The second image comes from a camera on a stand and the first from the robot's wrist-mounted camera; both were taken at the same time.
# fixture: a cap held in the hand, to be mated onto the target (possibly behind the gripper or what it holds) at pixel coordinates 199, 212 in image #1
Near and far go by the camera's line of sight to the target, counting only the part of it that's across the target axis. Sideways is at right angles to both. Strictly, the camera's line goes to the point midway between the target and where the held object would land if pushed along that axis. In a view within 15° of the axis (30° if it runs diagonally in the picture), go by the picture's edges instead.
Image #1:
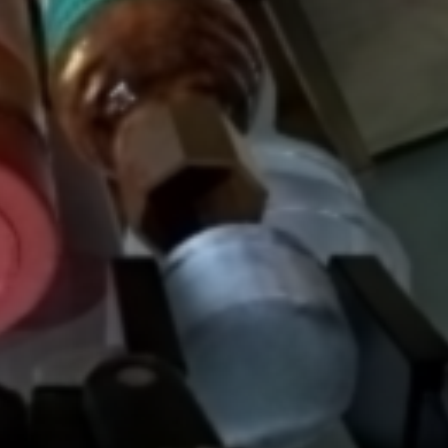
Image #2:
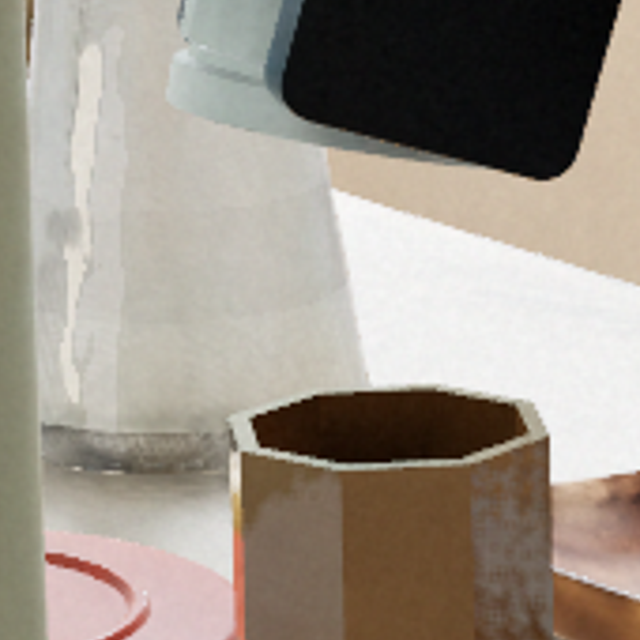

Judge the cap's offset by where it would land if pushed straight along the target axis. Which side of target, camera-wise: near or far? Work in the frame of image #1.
Far.

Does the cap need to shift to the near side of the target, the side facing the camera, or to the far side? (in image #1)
near

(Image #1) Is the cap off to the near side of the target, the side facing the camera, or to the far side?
far

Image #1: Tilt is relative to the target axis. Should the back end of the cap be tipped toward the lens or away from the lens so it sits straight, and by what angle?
Away from the lens, 12.4°

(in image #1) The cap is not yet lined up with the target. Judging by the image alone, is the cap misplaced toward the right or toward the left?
Toward the right

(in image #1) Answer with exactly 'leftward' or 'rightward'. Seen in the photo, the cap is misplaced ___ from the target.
rightward
